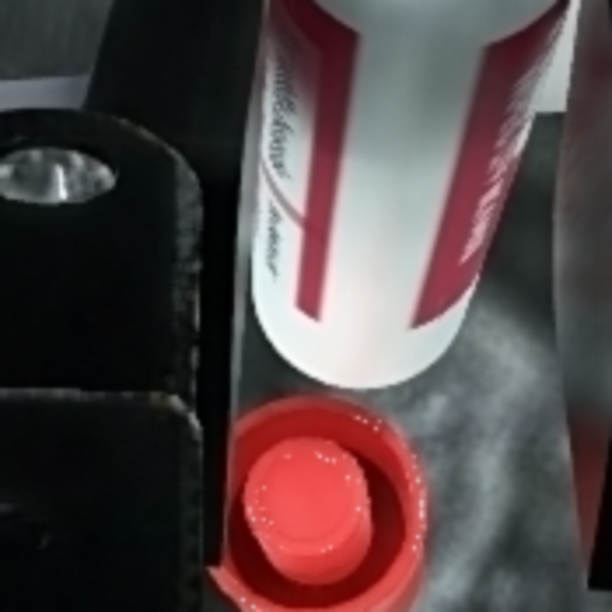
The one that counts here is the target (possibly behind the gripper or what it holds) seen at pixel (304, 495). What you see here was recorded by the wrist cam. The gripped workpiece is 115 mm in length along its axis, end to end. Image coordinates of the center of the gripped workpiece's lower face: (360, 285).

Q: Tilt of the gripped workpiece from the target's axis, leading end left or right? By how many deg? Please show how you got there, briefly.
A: Leading end at (360, 285)
50 mm back along its center line: (397, 85)
If it were straight, that would be at (318, 63)
The difference has a component of 79.2 px right
At about 16.13 px/mm, that's 79.2 / 16.13 = 4.9 mm
Its top leans asin(4.9 / 50) = 6° that way, so its leading end points left
Answer: 6° left
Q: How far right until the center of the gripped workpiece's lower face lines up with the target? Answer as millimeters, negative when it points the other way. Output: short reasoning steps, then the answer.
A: Leading end at (360, 285), target at (304, 495)
Gap along the axis ≈ 4.1 mm
Pushed straight on, it lands at (362, 299)
Its miss has a component of 58.0 px right
Scale that way ≈ 12.66 px/mm
Offset = 58.0 / 12.66 = 4.6 mm
Answer: -4.6
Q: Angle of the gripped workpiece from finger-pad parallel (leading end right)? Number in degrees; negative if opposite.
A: 0
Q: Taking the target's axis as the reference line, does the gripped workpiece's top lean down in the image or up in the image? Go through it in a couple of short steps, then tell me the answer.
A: Leading end at (360, 285)
50 mm back along its center line: (397, 85)
If it were straight, that would be at (318, 63)
The difference has a component of 22.2 px down in the image
At about 15.17 px/mm, that's 22.2 / 15.17 = 1.5 mm
Its top leans asin(1.5 / 50) = 2° that way, so its leading end points up in the image
Answer: Down
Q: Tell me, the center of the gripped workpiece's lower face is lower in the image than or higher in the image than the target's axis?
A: Higher
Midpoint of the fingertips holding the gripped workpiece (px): (416, 23)
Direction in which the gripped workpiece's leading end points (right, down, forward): [-0.04, 0.28, 0.96]
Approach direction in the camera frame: [0.06, 0.31, 0.95]
